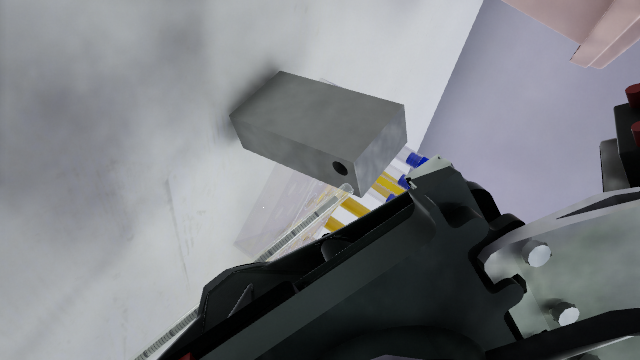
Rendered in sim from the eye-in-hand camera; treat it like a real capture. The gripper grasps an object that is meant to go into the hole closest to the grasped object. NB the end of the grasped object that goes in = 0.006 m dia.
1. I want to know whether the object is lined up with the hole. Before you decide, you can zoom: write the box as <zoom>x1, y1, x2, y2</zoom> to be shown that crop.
<zoom>300, 140, 410, 250</zoom>
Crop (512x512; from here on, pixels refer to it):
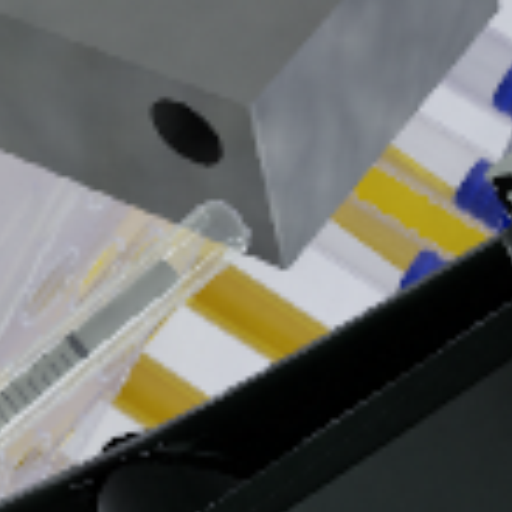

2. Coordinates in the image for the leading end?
x=237, y=216

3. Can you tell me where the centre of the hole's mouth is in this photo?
x=186, y=132

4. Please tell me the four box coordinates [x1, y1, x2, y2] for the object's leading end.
[217, 193, 257, 240]

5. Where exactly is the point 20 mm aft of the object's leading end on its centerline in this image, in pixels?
x=72, y=351

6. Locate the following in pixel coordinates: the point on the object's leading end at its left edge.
x=217, y=193

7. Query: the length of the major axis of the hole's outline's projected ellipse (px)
87 px

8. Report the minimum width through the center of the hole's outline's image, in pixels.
43 px

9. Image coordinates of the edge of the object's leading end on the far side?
x=234, y=221

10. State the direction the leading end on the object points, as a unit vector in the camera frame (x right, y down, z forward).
[0.77, -0.62, 0.14]

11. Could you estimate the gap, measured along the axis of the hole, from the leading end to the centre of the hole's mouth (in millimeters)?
2.8 mm

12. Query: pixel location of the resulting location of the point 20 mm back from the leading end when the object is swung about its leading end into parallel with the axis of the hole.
x=111, y=365

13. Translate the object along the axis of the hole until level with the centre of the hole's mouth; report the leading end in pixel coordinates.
x=253, y=196

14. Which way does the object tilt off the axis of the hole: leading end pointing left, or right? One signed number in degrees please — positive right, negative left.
10

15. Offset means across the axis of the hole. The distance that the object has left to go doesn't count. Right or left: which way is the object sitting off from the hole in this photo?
right

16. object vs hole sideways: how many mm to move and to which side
8.8 mm, left

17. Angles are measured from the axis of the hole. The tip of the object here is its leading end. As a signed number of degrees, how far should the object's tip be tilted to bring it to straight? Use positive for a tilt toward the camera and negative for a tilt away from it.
-19°

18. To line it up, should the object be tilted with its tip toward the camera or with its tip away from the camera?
Tilt it 19° with its tip away from the camera.
